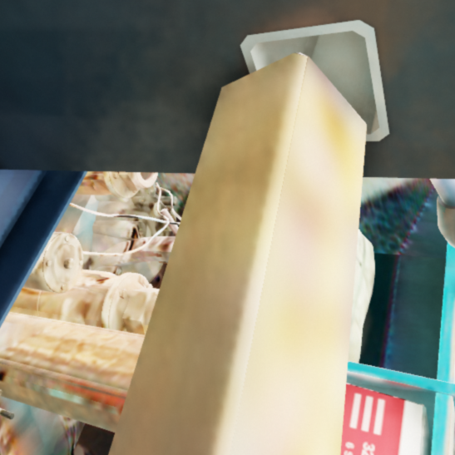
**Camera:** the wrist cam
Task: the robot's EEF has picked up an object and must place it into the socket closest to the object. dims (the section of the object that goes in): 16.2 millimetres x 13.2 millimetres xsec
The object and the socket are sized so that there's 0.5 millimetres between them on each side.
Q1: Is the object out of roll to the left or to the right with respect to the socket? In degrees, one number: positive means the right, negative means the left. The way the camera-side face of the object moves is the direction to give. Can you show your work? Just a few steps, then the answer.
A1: Across its leading end, its midline runs from (252,119) to (339,84)
Matched to the socket, that would run from (244,108) to (346,97)
So it's rolled about 21° to the left
Answer: -21
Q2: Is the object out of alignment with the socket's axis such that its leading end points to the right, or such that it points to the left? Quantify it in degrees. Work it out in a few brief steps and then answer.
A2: Leading end at (292,103)
30 mm back along its center line: (250,313)
If it were straight, that would be at (226,300)
The difference has a component of 27.0 px to the right
At about 10.23 px/mm, that's 27.0 / 10.23 = 2.6 mm
Its rear end leans asin(2.6 / 30) = 5° that way, so its leading end points to the left
Answer: 5° left
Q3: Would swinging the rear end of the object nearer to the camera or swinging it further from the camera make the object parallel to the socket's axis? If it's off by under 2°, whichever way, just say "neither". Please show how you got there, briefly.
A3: If it were straight, the object would be seen about 43° from end-on
It's seen about 46° from end-on
Its rear end leans 46 - 43 = 3° further from the camera, so its leading end points nearer to the camera
Answer: Nearer
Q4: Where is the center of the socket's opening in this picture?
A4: (315,89)
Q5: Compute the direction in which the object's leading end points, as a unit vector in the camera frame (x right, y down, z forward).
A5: [0.32, -0.79, 0.53]
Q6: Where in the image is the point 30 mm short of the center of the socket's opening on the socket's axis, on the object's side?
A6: (257,277)
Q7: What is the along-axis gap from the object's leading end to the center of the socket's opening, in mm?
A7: 3.6
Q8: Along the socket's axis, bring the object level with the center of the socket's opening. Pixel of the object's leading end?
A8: (298,85)
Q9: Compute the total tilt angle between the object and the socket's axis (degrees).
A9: 6
